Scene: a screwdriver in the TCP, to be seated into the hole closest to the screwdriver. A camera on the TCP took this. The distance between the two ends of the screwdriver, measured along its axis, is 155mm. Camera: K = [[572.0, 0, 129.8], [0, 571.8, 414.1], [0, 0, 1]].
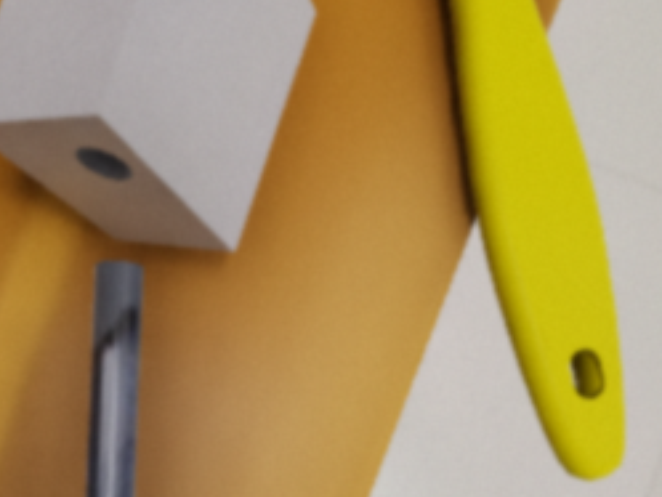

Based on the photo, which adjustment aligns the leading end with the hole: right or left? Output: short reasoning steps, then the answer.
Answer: Leading end at x=118, y=266, hole at x=104, y=164
Gap along the axis ≈ 13.1 mm
Pushed straight in, it lands at x=148, y=180
Its miss has a component of 47.0 px right
Scale that way ≈ 7.07 px/mm
Offset = 47.0 / 7.07 = 6.6 mm
Answer: left

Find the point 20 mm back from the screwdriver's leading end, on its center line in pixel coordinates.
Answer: x=113, y=406

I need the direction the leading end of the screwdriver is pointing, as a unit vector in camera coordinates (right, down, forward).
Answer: [0.04, -1.00, -0.02]

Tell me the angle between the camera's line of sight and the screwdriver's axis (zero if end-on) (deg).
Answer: 77
